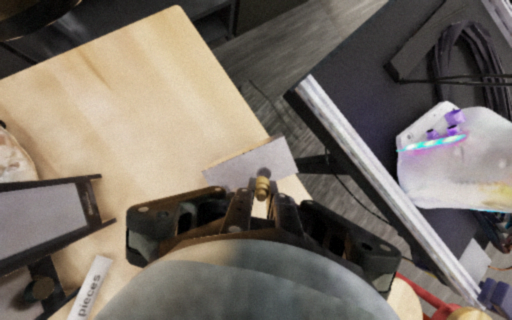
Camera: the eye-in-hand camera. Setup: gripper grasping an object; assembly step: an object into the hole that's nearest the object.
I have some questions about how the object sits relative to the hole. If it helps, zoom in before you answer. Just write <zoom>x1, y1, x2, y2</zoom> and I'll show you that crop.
<zoom>220, 130, 320, 230</zoom>
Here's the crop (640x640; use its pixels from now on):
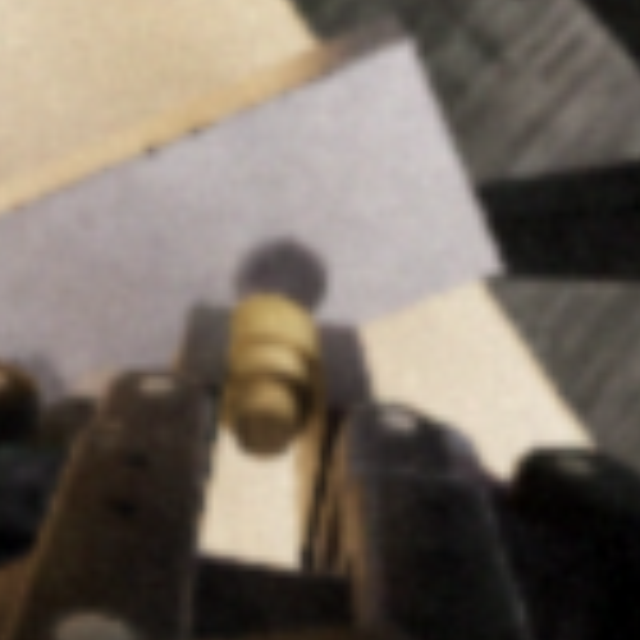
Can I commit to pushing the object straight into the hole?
No. Tilt the object's tail end 4.8° closer to the camera, pivoting on its leading end. Shift the object 2.5 mm right. Then push it straight in.
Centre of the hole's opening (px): (280, 283)
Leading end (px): (266, 339)
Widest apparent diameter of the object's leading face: 102 px
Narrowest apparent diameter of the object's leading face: 89 px
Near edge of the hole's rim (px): (279, 237)
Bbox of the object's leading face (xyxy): [215, 294, 317, 383]
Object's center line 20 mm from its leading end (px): (264, 415)
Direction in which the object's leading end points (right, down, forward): [0.04, -0.40, 0.92]
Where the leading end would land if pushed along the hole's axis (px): (265, 285)
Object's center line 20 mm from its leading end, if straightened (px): (267, 404)
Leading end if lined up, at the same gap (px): (283, 336)
